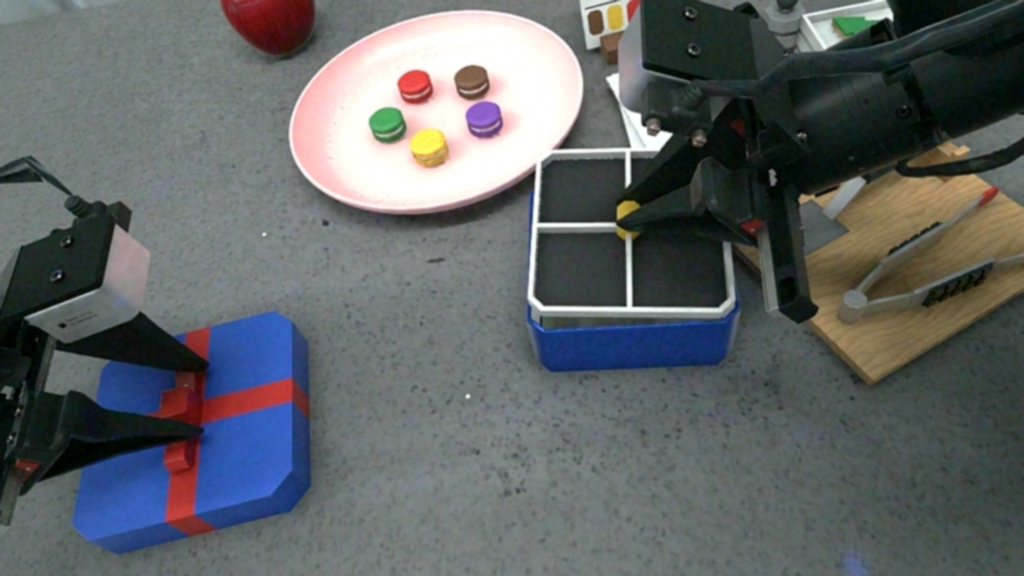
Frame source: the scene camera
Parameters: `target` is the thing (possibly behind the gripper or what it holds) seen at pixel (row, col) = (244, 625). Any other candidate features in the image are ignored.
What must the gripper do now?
Tilt the held item's upper end 2 deg left and 8 deg away from the camera, pivoting on its bottom. Turn it 3 deg counterclockwise, as seen from its upper end. Shift the held item 1.8 mm left. Then push it straight in.
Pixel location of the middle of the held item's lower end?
(628, 232)
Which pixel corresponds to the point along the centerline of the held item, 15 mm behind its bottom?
(629, 218)
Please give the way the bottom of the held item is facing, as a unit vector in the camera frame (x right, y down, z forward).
[0.12, 0.47, 0.88]
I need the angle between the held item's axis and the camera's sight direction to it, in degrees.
32
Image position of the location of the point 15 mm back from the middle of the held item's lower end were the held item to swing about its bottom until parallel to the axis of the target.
(627, 215)
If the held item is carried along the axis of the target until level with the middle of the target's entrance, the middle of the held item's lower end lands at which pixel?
(628, 245)
